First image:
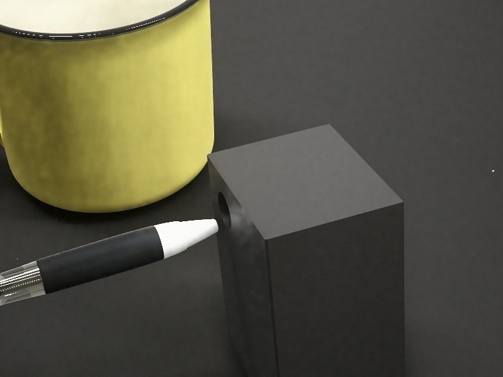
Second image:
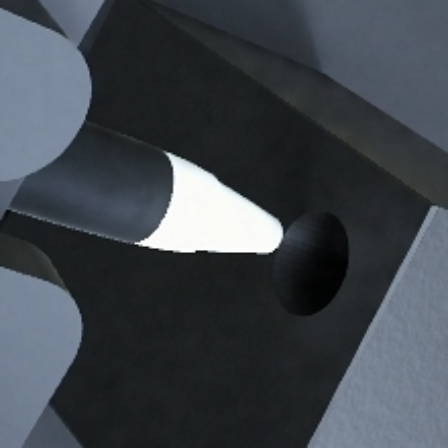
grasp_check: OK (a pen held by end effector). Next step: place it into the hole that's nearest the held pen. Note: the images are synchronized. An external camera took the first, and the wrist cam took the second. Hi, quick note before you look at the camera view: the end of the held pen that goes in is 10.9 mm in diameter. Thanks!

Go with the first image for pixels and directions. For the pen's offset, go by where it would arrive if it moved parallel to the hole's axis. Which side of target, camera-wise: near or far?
Far.
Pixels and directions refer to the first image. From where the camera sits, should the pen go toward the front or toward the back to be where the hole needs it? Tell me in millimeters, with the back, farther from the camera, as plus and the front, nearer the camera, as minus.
-3 mm
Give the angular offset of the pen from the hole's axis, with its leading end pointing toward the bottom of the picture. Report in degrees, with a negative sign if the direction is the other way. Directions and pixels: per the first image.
-1.6
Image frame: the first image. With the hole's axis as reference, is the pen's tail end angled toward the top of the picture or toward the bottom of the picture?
down
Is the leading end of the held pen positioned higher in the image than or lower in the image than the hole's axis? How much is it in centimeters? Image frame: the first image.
lower, 0.3 cm
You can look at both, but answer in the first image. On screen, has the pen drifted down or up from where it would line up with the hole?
Down
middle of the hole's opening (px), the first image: (224, 211)
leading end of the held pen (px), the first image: (216, 225)
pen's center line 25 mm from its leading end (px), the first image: (136, 248)
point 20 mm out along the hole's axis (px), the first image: (160, 228)
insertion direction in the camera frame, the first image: [0.94, -0.24, 0.25]
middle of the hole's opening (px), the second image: (310, 262)
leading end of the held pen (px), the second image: (272, 236)
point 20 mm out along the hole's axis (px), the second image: (173, 219)
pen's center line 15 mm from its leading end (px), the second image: (168, 203)
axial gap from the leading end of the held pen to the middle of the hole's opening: 0.3 cm
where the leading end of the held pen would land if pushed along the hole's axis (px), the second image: (290, 242)
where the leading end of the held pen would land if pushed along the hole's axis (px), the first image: (225, 222)
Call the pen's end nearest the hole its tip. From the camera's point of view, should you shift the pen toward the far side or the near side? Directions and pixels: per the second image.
The near side
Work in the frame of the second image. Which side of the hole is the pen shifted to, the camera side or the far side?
The far side, 4 mm.
